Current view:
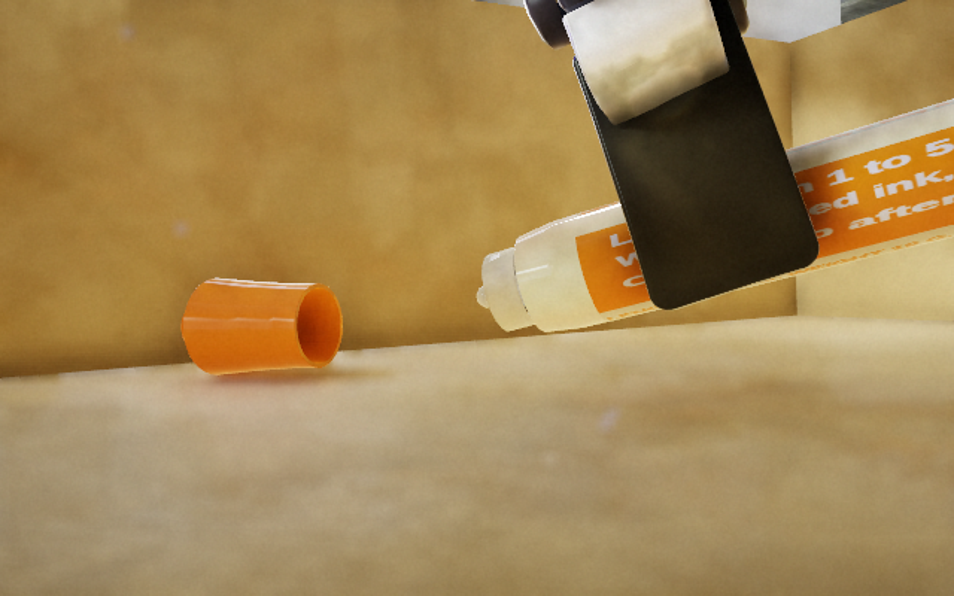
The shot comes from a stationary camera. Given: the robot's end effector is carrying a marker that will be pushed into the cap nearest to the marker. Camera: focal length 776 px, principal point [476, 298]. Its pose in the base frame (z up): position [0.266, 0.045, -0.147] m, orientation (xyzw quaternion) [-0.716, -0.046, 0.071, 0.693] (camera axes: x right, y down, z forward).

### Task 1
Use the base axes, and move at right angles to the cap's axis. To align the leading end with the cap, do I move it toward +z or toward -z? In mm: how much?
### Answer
-z, 4 mm

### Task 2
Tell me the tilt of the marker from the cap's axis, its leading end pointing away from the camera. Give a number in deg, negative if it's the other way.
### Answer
0.0

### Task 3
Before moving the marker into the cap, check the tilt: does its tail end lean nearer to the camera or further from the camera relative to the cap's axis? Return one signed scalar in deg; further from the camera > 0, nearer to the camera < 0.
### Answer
0.0

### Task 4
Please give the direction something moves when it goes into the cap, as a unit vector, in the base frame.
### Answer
[-0.97, 0.23, 0.00]

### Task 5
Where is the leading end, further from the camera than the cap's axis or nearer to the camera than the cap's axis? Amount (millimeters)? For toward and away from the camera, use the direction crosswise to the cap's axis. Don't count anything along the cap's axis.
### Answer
nearer, 4 mm

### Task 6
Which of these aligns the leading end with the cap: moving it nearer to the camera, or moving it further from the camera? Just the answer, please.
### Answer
further

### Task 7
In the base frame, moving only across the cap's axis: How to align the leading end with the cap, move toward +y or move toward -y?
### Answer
+y

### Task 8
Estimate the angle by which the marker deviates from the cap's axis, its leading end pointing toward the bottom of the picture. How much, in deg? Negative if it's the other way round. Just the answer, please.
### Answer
+13.1

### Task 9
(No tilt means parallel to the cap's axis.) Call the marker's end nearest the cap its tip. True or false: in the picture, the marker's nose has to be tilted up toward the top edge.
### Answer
True
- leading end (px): [477, 298]
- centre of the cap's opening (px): [319, 325]
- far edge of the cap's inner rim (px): [340, 324]
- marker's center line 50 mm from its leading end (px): [801, 210]
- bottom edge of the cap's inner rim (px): [320, 363]
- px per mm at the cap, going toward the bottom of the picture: 5.5
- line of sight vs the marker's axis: 68.2 deg
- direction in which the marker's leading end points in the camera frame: [-0.90, 0.25, 0.37]
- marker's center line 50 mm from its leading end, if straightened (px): [813, 291]
